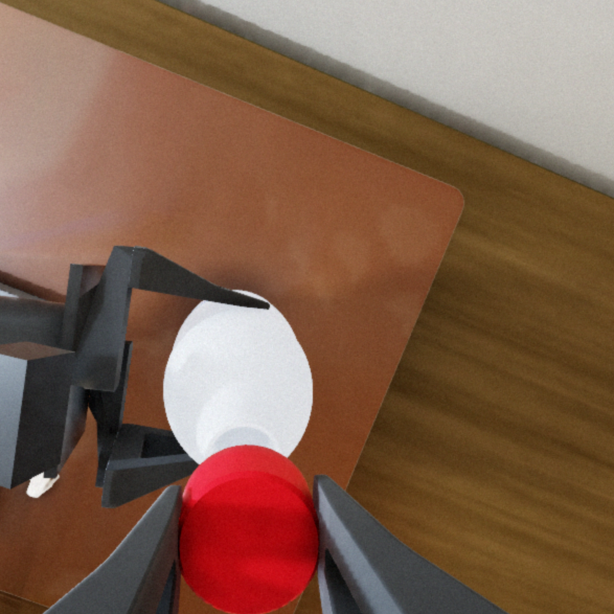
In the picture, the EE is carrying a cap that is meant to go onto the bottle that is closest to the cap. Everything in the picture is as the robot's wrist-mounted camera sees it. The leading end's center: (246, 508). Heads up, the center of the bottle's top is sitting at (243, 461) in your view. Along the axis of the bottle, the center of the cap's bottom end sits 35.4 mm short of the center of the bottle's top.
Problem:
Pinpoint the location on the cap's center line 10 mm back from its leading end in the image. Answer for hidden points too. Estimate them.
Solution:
(248, 531)
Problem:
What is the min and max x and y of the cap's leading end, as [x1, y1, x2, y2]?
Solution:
[181, 444, 311, 572]
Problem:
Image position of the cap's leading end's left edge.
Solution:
(181, 514)
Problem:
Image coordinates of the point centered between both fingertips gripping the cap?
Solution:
(247, 504)
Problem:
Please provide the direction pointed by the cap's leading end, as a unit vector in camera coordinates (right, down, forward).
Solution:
[-0.03, -0.03, 1.00]
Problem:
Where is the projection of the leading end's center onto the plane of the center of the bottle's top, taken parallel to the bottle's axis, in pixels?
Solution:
(242, 451)
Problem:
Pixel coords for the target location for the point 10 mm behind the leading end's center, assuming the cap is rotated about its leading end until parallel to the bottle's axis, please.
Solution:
(248, 531)
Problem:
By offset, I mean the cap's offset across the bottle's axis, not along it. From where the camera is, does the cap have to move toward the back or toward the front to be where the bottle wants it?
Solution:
back
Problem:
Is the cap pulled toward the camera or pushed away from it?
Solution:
pulled
